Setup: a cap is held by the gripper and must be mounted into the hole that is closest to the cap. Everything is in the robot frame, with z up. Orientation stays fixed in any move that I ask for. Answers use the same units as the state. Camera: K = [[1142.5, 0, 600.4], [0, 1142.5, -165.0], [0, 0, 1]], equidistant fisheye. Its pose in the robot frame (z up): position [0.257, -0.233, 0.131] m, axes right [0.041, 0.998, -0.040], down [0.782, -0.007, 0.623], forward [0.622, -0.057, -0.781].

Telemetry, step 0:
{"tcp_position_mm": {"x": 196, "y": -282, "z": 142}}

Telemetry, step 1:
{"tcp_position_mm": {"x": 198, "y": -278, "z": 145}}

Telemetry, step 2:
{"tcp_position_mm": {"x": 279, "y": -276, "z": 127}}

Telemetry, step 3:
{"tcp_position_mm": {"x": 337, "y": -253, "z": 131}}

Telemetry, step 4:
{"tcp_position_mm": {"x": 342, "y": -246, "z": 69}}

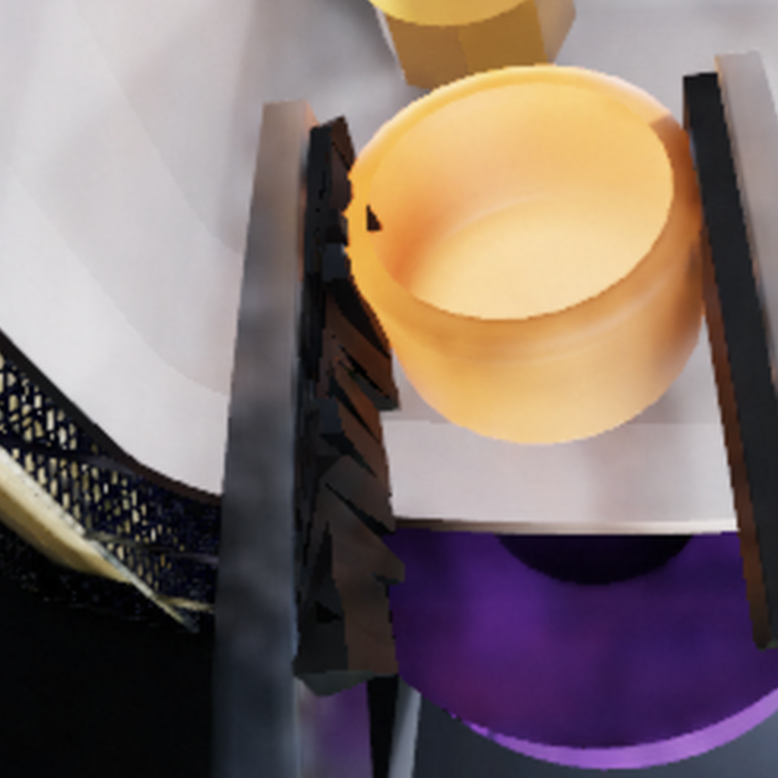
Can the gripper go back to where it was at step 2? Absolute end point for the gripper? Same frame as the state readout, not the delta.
{"x": 279, "y": -276, "z": 127}
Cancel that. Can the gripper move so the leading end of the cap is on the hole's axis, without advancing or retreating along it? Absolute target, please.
{"x": 342, "y": -246, "z": 67}
